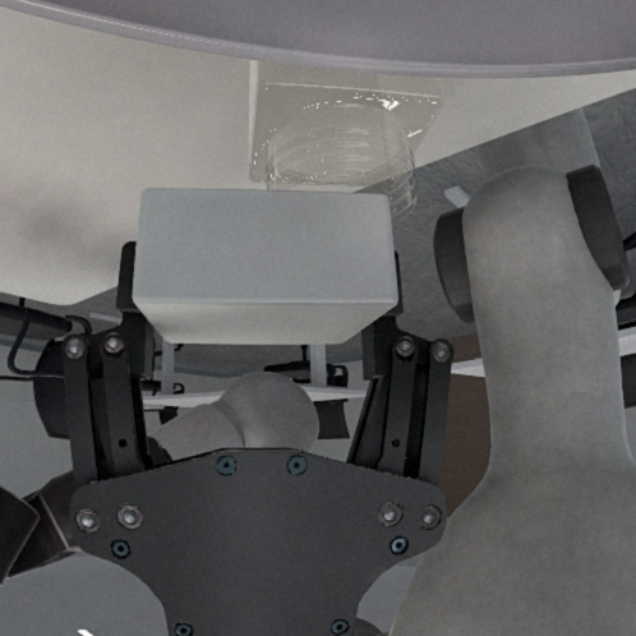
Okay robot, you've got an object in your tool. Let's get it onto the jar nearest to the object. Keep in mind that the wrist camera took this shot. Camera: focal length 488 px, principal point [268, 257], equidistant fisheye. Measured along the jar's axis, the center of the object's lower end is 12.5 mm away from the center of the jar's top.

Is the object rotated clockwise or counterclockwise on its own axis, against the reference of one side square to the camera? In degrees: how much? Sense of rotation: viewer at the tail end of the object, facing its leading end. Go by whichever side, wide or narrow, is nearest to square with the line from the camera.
3 degrees clockwise
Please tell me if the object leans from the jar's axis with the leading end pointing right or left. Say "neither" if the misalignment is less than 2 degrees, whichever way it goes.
neither
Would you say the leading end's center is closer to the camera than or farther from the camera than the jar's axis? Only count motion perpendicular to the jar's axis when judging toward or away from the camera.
closer
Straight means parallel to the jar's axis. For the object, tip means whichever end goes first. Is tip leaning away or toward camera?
toward
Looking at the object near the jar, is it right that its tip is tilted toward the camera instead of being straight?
Yes
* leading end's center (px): [260, 235]
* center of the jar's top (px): [343, 208]
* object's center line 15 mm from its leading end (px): [260, 288]
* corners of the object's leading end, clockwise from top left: [139, 187], [391, 193], [339, 268], [169, 265]
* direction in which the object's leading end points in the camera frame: [-0.01, -0.95, 0.32]
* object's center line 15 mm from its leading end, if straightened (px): [260, 287]
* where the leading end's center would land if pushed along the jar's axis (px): [259, 195]
